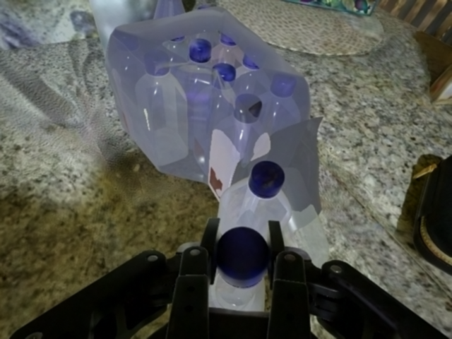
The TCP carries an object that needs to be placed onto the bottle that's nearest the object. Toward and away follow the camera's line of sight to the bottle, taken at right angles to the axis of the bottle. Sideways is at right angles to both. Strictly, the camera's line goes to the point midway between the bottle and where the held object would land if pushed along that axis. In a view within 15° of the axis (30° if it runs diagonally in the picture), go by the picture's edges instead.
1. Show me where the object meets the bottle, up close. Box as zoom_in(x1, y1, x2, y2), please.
zoom_in(160, 210, 280, 330)
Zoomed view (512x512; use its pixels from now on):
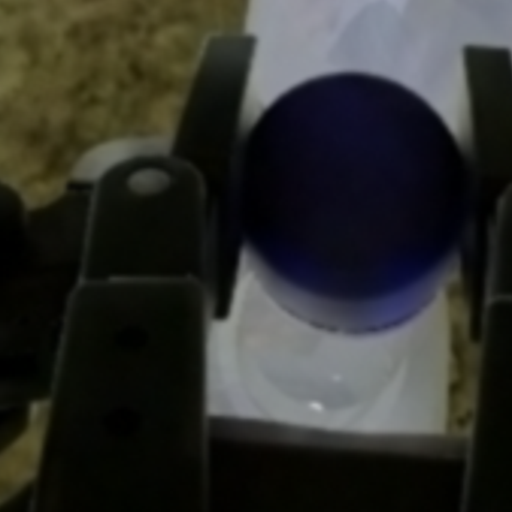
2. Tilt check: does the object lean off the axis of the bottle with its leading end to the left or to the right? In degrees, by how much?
9° right
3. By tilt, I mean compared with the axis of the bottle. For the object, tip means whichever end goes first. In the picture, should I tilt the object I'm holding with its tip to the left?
Yes
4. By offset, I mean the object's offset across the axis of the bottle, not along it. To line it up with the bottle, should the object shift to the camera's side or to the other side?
the camera's side
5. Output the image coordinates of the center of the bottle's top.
[327, 315]
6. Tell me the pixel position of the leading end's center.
[351, 224]
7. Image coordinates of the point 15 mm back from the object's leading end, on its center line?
[350, 185]
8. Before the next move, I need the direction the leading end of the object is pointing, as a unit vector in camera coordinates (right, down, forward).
[0.06, 0.62, 0.78]
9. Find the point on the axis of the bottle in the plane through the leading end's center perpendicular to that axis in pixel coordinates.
[350, 273]
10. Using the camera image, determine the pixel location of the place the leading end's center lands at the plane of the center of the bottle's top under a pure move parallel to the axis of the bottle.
[329, 270]
